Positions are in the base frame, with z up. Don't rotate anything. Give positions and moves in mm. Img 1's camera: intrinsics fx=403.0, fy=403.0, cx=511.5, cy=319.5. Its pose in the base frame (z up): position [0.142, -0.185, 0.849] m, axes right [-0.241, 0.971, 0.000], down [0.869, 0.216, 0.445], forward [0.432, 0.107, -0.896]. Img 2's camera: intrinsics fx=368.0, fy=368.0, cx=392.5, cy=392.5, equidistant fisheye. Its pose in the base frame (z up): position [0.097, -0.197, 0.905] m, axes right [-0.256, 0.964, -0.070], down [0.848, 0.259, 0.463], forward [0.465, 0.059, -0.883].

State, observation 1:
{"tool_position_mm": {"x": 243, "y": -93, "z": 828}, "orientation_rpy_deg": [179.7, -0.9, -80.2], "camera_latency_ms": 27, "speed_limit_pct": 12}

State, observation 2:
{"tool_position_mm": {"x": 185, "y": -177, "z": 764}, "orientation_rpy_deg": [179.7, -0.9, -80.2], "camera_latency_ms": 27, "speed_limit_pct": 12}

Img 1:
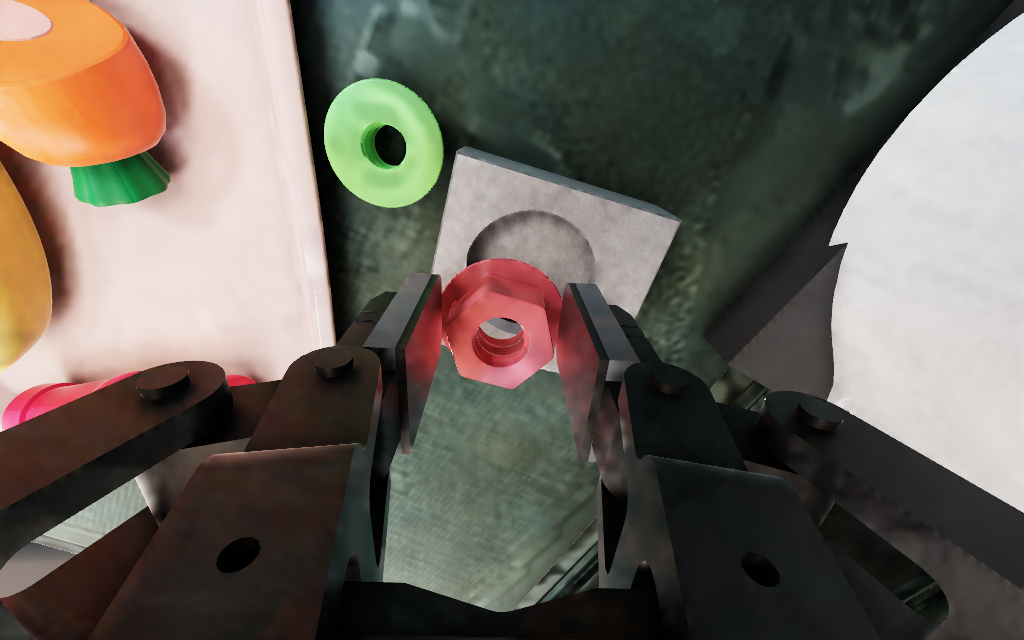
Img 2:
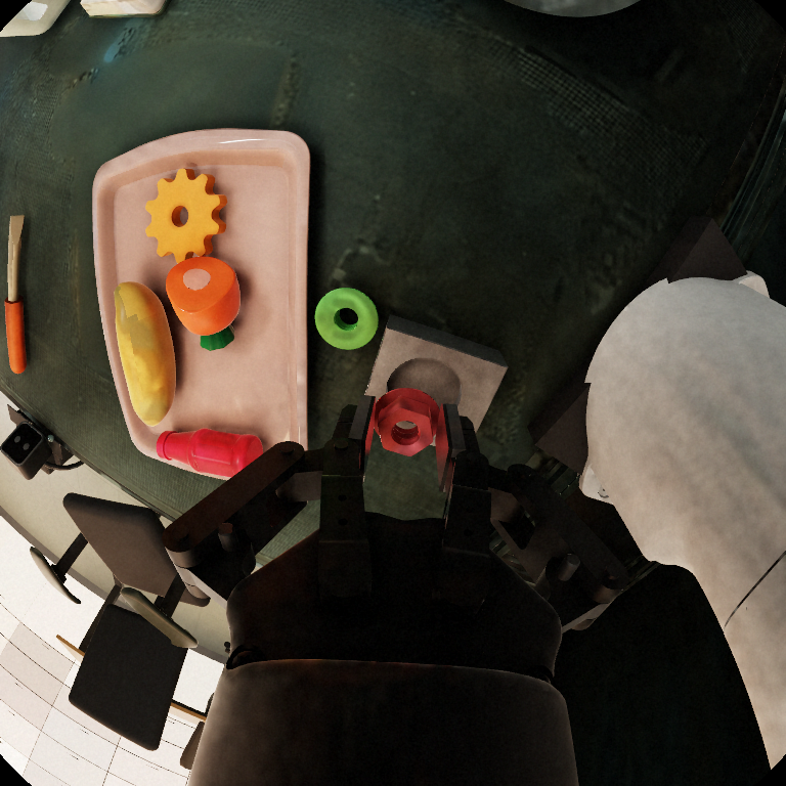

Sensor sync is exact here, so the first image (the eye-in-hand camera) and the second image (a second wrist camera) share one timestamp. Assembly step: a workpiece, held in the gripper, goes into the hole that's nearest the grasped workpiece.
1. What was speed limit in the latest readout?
12%
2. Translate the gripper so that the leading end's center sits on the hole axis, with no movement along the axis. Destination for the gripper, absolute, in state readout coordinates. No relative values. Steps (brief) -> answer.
Now at {"x": 185, "y": -177, "z": 764}
Move by {"x": -7, "y": 7, "z": 0}
x: 185 - 7 = 178
y: -177 + 7 = -170
z: 764 + 0 = 764
So: {"x": 178, "y": -170, "z": 764}
